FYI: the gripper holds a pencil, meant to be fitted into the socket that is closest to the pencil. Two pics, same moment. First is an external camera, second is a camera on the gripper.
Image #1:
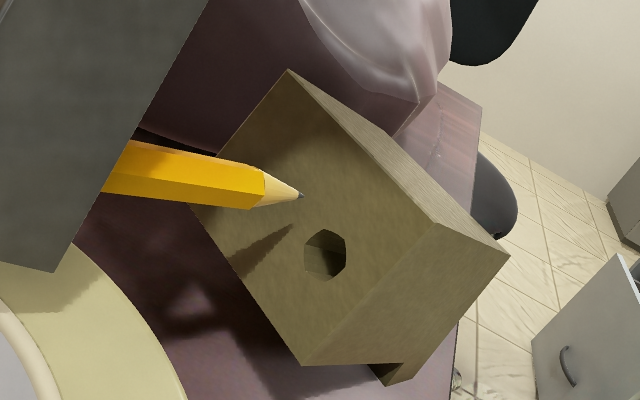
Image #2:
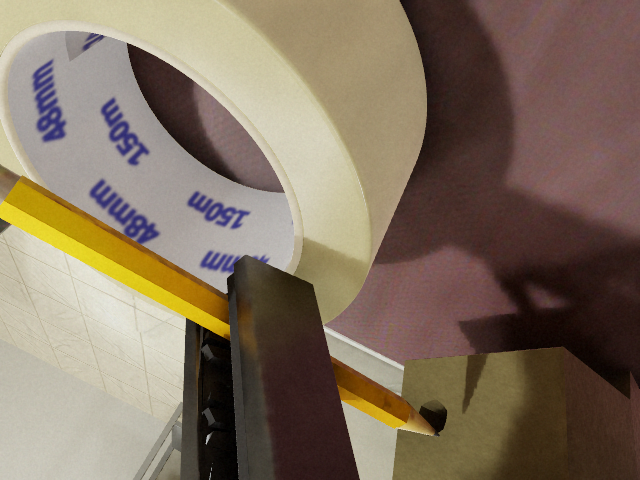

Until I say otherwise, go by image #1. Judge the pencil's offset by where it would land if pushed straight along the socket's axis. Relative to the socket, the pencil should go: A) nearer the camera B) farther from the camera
A
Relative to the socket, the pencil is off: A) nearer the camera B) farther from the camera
B
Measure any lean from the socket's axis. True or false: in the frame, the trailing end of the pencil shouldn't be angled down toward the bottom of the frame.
True
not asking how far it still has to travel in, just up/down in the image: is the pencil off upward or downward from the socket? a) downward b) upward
b
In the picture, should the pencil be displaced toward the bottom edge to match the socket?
Yes
